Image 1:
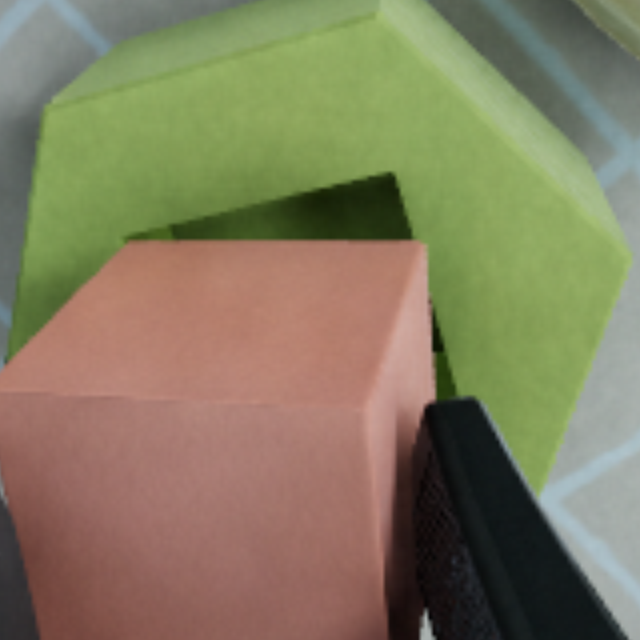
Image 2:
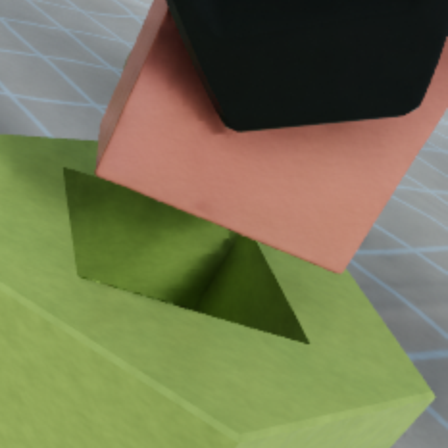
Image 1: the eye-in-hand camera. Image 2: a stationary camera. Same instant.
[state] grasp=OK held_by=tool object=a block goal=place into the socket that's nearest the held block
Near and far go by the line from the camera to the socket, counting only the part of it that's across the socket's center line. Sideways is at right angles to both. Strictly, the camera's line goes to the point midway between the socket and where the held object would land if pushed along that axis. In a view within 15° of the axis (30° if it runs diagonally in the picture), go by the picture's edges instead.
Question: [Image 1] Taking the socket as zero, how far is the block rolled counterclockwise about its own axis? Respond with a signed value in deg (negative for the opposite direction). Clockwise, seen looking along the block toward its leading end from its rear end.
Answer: -10.8
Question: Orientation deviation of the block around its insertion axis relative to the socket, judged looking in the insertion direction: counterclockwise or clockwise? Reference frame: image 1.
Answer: clockwise
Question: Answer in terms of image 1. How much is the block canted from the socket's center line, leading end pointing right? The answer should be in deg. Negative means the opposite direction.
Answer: +7.8
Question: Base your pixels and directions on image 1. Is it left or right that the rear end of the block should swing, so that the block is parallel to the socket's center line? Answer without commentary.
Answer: right
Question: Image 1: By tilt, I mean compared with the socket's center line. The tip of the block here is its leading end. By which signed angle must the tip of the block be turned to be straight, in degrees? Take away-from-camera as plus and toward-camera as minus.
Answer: +1.9°
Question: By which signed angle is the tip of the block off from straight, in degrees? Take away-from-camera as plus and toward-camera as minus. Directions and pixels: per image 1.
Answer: -1.9°
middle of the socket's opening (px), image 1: [293, 333]
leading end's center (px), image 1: [286, 376]
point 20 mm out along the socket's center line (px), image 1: [274, 418]
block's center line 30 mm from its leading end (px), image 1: [206, 538]
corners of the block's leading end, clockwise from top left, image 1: [126, 239], [425, 237], [445, 514], [169, 493]
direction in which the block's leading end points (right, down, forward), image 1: [0.28, -0.35, 0.89]
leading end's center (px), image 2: [202, 190]
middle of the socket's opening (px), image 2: [173, 246]
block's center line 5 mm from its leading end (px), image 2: [217, 161]
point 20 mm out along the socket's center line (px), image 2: [234, 135]
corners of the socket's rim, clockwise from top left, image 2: [62, 166], [246, 222], [312, 345], [76, 276]
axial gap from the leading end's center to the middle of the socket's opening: 10.5 mm
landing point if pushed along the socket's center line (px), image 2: [172, 246]
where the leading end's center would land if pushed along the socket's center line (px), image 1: [295, 335]
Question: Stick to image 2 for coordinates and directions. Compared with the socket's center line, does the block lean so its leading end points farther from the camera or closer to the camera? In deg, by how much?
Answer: closer, 7.9°
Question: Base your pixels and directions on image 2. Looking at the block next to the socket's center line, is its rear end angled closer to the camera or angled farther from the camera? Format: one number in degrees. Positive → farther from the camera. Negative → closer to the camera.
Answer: +7.9
